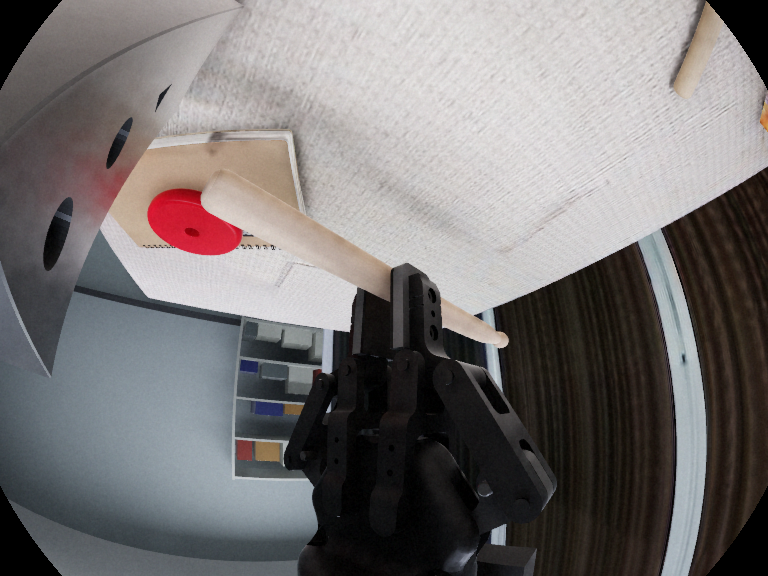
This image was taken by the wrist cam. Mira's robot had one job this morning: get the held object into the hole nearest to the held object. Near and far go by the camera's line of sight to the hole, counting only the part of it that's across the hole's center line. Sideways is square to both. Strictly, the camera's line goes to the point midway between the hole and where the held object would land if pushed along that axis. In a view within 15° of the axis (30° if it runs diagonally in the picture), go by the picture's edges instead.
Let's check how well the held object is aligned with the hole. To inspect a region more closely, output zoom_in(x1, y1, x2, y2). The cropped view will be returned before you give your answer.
zoom_in(30, 10, 330, 310)
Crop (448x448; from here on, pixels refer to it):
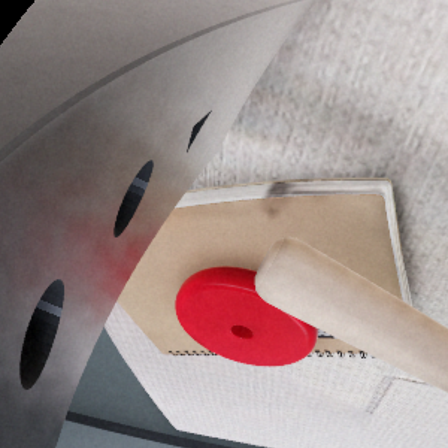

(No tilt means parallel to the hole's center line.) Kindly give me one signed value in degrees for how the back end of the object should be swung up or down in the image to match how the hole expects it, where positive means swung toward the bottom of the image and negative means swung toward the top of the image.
-2°

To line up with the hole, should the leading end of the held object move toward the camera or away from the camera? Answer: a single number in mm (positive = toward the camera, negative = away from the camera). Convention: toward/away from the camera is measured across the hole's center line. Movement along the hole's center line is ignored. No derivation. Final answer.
2.0

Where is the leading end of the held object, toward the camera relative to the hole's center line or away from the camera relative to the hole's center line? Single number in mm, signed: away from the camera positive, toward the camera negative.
2.0

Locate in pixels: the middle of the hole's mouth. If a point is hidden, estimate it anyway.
[133, 198]

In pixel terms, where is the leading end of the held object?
[263, 260]

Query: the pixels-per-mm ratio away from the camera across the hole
1.0

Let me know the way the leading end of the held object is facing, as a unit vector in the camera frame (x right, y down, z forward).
[-0.66, -0.33, -0.68]

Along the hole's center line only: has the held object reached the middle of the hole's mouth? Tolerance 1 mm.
No

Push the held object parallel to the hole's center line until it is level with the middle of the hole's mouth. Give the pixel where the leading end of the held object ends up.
[134, 200]
